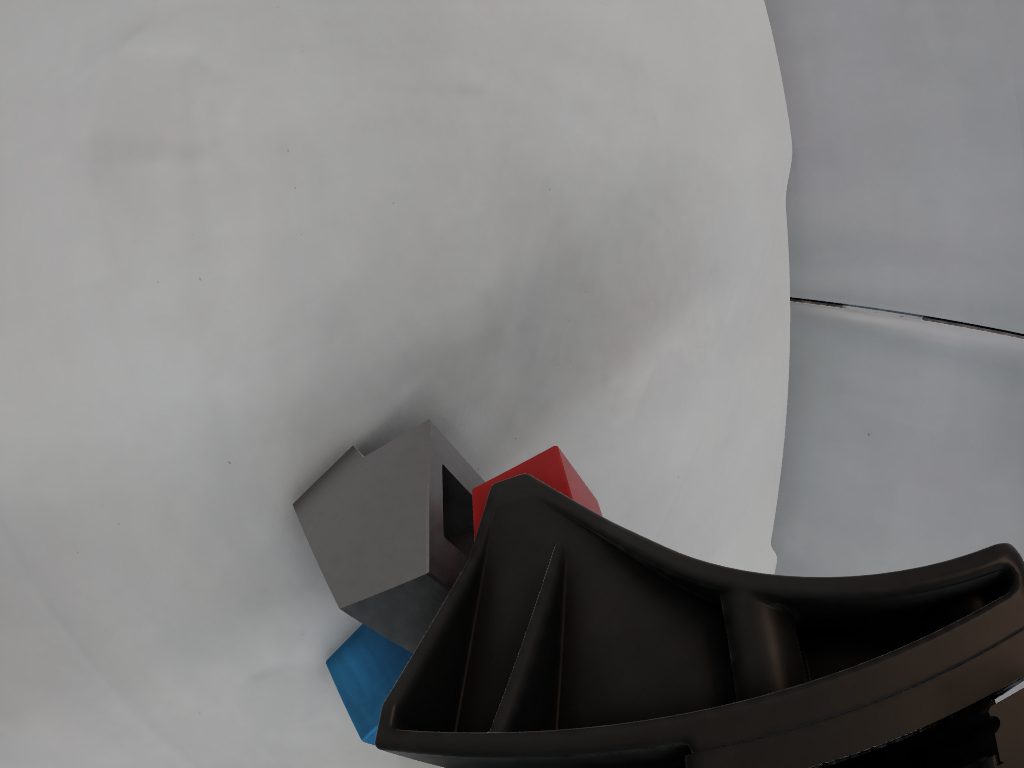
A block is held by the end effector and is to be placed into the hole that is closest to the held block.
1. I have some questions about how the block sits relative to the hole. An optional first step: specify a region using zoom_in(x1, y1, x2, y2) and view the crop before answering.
zoom_in(370, 430, 700, 760)
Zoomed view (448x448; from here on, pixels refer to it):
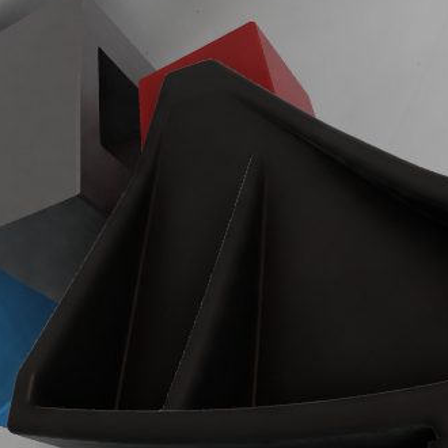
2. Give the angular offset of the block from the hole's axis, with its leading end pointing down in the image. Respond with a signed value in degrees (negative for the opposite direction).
0
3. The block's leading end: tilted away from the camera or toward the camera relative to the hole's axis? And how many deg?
away, 1°
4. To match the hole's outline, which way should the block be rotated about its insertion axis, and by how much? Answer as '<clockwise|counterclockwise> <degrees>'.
counterclockwise 2
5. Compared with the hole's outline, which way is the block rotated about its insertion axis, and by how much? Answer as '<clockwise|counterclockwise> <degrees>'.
clockwise 2
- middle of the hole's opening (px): (137,129)
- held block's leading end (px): (176,161)
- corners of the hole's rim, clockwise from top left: (98,45), (166,117), (179,213), (100,145)
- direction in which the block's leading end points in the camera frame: [-0.85, 0.50, 0.19]
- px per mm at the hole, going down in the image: 4.5
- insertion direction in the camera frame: [-0.86, 0.49, 0.17]
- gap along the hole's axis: 4 mm
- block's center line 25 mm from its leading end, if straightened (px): (277,112)
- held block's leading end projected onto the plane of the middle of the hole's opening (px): (159,168)
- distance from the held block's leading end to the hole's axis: 10 mm
